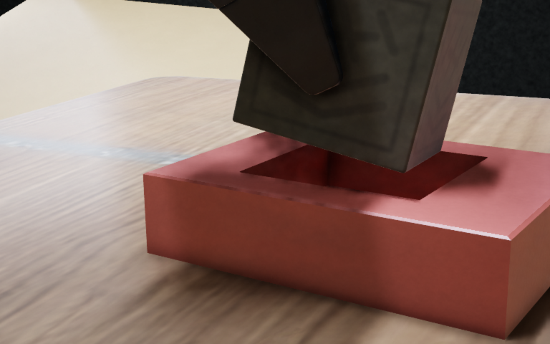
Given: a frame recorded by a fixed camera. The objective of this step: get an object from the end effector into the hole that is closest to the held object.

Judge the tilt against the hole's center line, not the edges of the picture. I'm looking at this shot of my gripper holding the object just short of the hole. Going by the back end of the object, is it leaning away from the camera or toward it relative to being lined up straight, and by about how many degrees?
Away from the camera, 3°
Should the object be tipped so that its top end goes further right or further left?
left
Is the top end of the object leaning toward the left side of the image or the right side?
Right side
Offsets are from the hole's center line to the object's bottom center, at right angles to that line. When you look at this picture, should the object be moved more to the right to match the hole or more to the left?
right
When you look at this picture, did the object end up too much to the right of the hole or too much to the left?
left
